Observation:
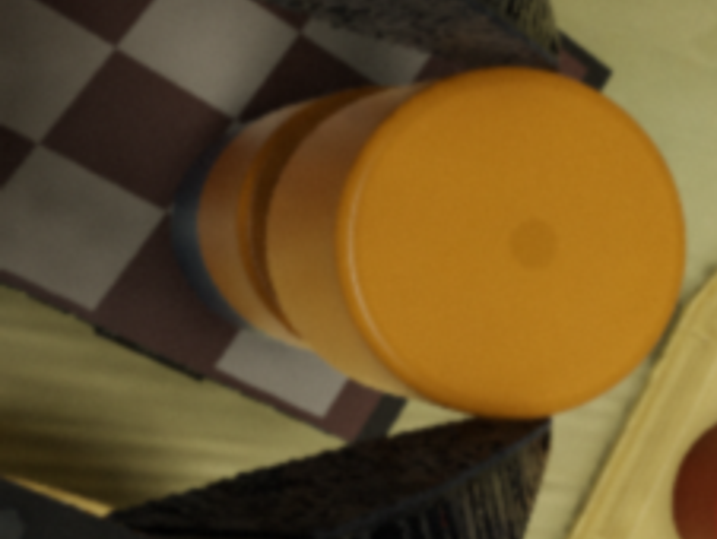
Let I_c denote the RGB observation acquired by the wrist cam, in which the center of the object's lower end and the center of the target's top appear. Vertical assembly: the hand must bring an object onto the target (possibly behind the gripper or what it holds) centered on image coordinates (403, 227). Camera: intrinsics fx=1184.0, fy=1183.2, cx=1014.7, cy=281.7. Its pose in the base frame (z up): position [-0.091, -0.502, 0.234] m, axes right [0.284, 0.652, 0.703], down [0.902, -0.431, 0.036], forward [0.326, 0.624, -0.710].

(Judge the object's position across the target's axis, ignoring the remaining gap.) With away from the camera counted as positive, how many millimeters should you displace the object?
2.7 mm

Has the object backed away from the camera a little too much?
No

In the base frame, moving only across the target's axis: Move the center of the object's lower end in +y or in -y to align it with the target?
+y

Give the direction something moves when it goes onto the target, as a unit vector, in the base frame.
[0.00, 0.00, -1.00]

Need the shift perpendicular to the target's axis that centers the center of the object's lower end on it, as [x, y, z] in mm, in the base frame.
[-1.3, 3.5, 0.0]

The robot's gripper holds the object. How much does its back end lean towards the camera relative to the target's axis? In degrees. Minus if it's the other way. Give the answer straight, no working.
-2

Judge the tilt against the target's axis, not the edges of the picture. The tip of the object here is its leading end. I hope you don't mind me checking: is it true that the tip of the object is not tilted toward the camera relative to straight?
No

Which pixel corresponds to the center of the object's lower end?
(440, 242)

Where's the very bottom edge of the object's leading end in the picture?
(439, 396)

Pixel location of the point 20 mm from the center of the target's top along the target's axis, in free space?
(440, 227)

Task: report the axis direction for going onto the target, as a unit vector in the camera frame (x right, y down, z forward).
[-0.70, -0.04, 0.71]

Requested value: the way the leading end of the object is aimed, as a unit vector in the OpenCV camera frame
[-0.72, -0.03, 0.69]

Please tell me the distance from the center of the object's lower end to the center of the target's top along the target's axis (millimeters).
27.8

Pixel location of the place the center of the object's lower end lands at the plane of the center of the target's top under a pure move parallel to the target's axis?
(388, 240)

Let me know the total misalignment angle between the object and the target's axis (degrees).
2
